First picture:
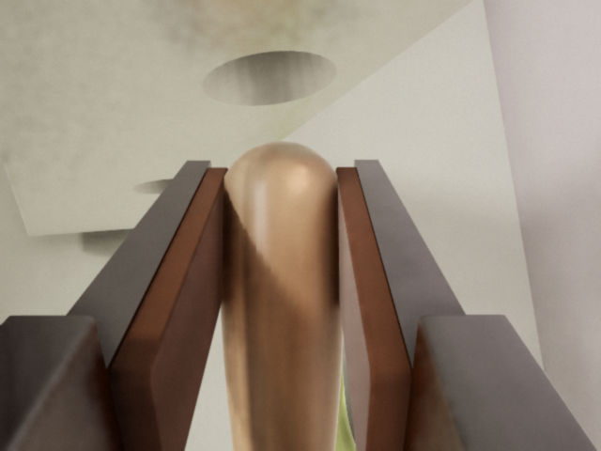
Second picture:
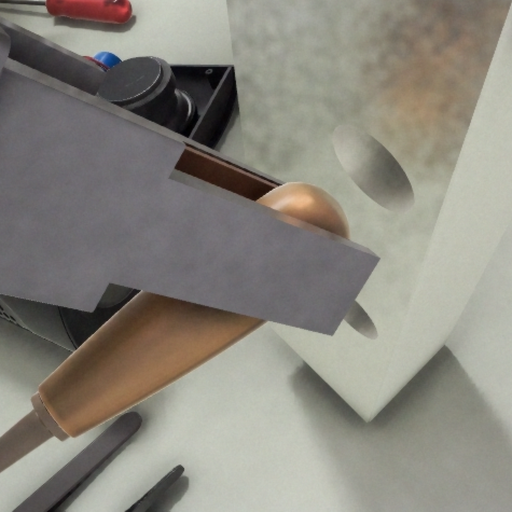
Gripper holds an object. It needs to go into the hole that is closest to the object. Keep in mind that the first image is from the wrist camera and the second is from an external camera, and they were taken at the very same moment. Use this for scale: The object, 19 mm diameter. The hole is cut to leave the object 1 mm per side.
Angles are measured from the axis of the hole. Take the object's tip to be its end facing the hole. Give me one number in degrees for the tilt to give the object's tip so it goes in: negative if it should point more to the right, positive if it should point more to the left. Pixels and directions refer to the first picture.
+7°
